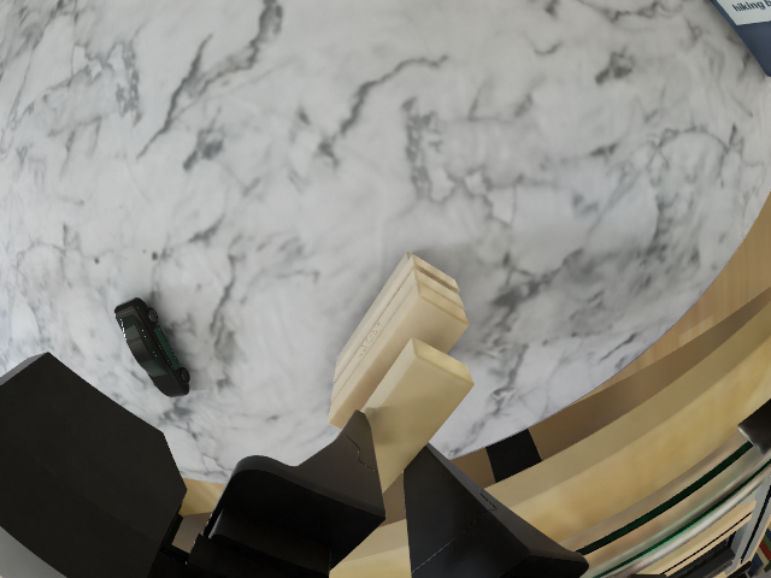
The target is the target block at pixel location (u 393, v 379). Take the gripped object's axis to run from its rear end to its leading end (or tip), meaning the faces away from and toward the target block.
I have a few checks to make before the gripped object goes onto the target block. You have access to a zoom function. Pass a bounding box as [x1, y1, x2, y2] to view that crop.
[230, 250, 550, 570]
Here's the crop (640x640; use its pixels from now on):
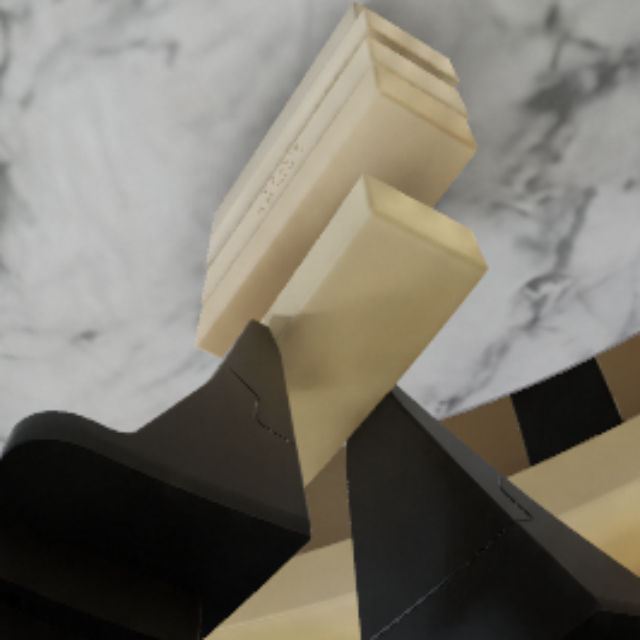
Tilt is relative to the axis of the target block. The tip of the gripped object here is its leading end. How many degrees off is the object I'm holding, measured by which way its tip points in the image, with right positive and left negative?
-2°
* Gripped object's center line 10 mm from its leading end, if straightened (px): (312, 382)
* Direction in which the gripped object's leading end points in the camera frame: [-0.03, -0.30, 0.95]
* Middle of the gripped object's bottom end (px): (312, 347)
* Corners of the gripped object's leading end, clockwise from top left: (363, 170), (474, 229), (272, 478), (174, 439)
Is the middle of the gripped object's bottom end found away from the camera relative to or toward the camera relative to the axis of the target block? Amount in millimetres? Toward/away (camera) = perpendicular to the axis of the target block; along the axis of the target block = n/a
Away, 12.3 mm
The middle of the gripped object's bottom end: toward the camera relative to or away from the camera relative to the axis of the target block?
Away
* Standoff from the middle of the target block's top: 13.3 mm
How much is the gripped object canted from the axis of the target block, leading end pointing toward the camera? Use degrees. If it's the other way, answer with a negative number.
-4
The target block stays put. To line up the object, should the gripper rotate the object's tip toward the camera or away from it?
Rotate the tip 4° toward the camera.
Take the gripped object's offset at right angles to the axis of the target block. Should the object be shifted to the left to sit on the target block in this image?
No
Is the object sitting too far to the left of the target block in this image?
Yes
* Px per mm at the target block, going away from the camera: 4.0
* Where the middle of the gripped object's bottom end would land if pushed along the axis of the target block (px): (312, 306)
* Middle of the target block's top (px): (326, 258)
